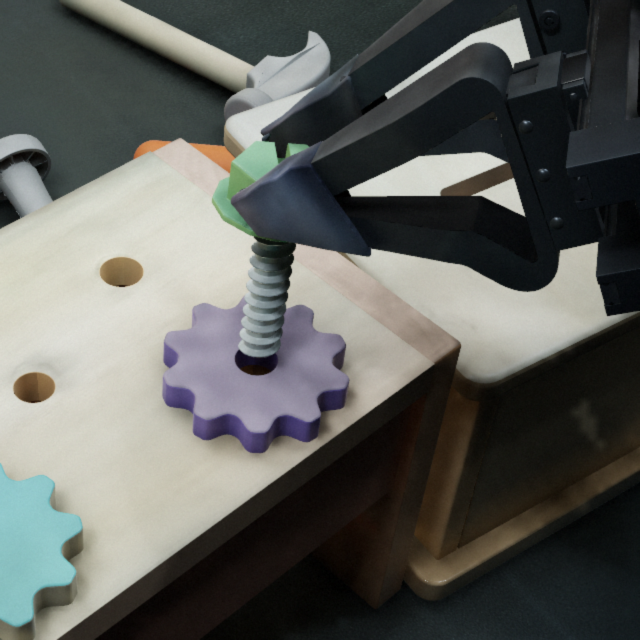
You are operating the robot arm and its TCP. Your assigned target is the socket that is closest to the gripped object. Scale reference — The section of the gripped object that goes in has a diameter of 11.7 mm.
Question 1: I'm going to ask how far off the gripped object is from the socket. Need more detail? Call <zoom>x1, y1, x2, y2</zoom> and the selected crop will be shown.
<zoom>140, 230, 340, 430</zoom>
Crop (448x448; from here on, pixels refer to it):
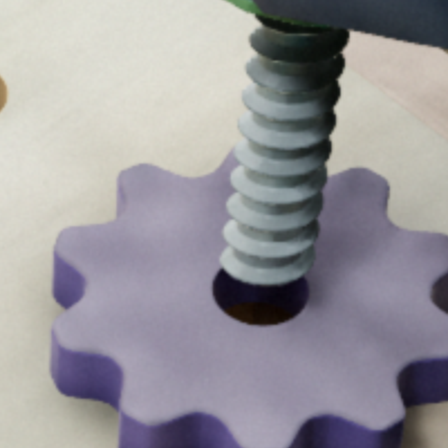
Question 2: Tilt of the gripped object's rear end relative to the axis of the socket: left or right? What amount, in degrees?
right, 3°
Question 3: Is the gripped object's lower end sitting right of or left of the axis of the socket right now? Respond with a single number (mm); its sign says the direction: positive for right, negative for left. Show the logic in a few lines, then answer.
Leading end at (262, 269), socket at (260, 289)
Gap along the axis ≈ 3.7 mm
Pushed straight in, it lands at (261, 289)
Its miss has a component of 0.1 px right
Scale that way ≈ 8.03 px/mm
Offset = 0.1 / 8.03 = 0.0 mm
=> 0.0
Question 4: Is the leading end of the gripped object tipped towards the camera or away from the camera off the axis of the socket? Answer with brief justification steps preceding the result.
Leading end at (262, 269)
30 mm back along its center line: (292, 64)
If it were straight, that would be at (277, 93)
The difference has a component of 33.4 px away from the camera
At about 5.79 px/mm, that's 33.4 / 5.79 = 5.8 mm
Its rear end leans asin(5.8 / 30) = 11° that way, so its leading end points towards the camera
=> towards
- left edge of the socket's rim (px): (212, 285)
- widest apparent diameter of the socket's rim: 96 px
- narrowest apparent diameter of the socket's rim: 70 px
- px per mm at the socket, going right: 8.0
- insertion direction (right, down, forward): [-0.09, 0.70, 0.71]
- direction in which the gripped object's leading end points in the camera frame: [-0.14, 0.82, 0.56]
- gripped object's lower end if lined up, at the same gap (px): (262, 268)
